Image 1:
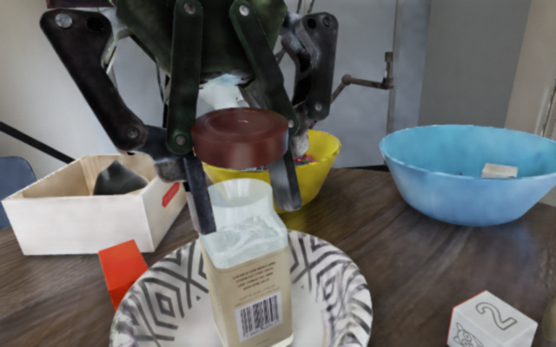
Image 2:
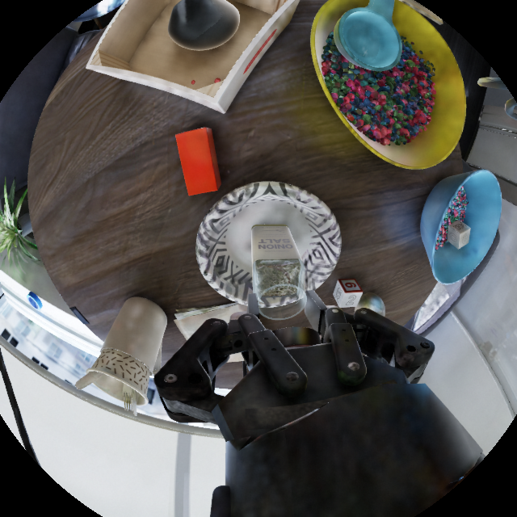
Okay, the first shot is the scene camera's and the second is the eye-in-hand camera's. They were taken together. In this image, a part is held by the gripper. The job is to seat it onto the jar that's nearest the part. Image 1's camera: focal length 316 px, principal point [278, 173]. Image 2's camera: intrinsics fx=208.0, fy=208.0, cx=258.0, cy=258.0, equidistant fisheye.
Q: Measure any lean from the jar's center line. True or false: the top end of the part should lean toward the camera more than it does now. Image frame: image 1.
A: False

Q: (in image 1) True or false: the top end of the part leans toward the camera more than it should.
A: True

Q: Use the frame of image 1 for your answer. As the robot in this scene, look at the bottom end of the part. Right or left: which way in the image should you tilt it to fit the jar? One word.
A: right

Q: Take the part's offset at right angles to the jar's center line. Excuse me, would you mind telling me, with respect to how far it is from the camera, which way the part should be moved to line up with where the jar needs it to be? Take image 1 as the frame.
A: Farther from the camera

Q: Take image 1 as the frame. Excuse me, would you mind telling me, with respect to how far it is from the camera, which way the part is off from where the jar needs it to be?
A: Too near the camera

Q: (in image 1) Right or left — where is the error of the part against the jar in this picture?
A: Right
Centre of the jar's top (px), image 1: [236, 192]
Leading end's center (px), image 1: [241, 146]
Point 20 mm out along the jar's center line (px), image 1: [232, 156]
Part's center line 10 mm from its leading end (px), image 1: [240, 126]
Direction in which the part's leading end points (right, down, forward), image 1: [-0.01, 0.86, 0.51]
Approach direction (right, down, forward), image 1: [0.06, 0.93, 0.37]
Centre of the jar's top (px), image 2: [281, 303]
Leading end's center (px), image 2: [288, 341]
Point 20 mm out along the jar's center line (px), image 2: [285, 323]
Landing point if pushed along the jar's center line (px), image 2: [283, 313]
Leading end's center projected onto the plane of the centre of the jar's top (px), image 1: [247, 198]

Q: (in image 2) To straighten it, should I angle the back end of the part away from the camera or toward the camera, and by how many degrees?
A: Toward the camera, 9 degrees

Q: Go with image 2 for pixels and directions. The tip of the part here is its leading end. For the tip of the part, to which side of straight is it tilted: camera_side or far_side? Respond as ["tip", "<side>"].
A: ["tip", "camera_side"]
